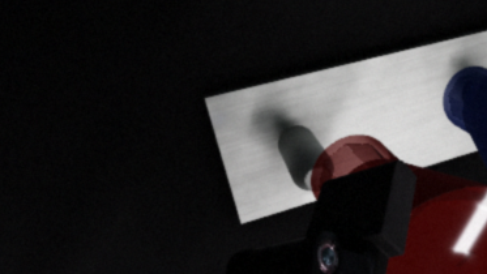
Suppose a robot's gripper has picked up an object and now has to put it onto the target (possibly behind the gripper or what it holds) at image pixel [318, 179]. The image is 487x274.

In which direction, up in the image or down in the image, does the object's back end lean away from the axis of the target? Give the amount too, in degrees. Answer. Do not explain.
down, 7 deg
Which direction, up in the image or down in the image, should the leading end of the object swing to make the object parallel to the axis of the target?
down
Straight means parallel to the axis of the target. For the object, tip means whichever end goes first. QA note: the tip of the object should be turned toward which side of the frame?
Right
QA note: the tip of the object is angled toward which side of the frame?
Left
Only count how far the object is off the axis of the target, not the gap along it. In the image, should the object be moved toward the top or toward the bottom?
Bottom
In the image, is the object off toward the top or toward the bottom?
Top
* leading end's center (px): [352, 174]
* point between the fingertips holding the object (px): [437, 266]
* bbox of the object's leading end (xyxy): [310, 134, 391, 212]
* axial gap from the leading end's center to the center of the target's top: 2.5 mm
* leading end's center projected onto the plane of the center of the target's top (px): [349, 171]
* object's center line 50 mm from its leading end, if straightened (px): [410, 249]
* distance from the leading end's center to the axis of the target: 10.3 mm
